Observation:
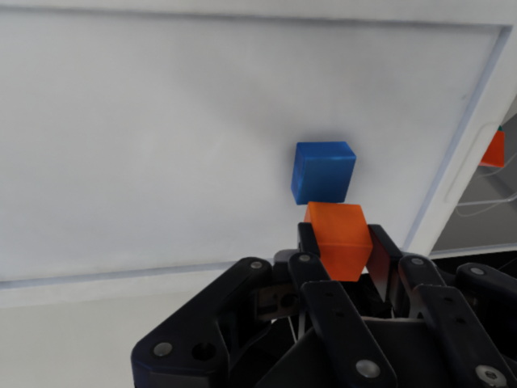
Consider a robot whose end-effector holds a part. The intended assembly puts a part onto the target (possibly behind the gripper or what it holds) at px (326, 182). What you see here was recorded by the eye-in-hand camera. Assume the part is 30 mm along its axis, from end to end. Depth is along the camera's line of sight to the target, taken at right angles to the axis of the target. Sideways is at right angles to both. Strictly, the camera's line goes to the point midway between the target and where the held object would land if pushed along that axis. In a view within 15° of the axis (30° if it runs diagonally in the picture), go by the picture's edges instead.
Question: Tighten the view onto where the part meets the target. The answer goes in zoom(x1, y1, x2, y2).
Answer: zoom(250, 90, 450, 290)
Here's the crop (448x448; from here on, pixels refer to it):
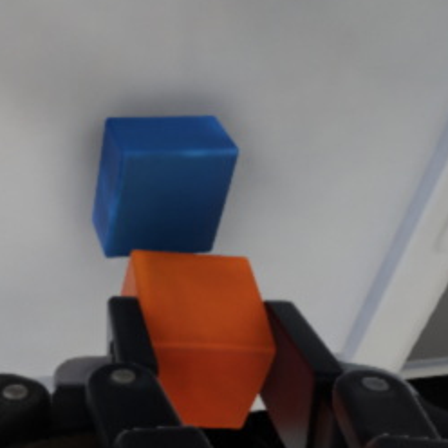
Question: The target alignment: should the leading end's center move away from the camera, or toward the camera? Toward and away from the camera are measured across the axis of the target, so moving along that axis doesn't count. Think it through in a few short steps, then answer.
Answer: Leading end at (176, 294), target at (171, 207)
Gap along the axis ≈ 11.1 mm
Pushed straight on, it lands at (163, 265)
Its miss has a component of 49.4 px away from the camera
Scale that way ≈ 2.81 px/mm
Offset = 49.4 / 2.81 = 17.6 mm
So: toward
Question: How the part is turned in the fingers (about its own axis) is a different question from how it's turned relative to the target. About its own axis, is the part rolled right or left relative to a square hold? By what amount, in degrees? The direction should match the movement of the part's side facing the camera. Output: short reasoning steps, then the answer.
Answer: Across its leading end, its midline runs from (120, 290) to (232, 297)
Square in the fingers, that would run from (119, 294) to (233, 293)
So it's rolled about 5° right
So: right, 5°
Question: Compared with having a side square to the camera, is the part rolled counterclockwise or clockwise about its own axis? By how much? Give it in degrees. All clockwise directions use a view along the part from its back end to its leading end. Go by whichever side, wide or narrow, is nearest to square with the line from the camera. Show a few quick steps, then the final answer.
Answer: Across its leading end, its midline runs from (120, 290) to (232, 297)
Square to the camera, that would run from (120, 304) to (234, 283)
So it's rolled about 21° clockwise
So: clockwise, 21°
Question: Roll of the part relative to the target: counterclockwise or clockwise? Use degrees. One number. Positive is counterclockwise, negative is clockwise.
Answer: -1
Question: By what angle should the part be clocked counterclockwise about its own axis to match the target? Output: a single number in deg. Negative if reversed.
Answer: 1
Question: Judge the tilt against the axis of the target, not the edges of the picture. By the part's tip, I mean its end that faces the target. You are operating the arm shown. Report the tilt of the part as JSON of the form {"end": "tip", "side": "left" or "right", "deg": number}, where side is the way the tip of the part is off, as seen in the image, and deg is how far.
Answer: {"end": "tip", "side": "right", "deg": 9}
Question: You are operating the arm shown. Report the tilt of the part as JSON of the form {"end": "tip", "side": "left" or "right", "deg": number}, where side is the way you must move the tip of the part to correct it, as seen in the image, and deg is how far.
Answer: {"end": "tip", "side": "left", "deg": 9}
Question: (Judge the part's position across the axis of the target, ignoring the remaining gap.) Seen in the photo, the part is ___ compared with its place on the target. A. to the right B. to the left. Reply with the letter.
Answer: B
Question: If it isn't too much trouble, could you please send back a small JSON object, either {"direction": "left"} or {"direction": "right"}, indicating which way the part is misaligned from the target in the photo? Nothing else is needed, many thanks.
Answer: {"direction": "left"}
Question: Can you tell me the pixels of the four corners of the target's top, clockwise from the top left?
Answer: (122, 152), (243, 148), (213, 254), (104, 260)
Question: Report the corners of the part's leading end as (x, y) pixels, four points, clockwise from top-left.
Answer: (130, 247), (249, 255), (217, 335), (110, 329)
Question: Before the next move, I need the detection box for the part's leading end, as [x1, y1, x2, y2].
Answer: [110, 247, 249, 335]
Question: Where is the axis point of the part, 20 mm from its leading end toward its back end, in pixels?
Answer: (189, 355)
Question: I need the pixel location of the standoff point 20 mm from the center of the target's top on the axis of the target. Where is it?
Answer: (198, 258)
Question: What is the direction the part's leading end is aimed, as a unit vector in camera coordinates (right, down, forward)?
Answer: [0.01, -0.66, 0.76]
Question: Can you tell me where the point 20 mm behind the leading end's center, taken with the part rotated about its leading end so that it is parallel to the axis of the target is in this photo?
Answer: (204, 352)
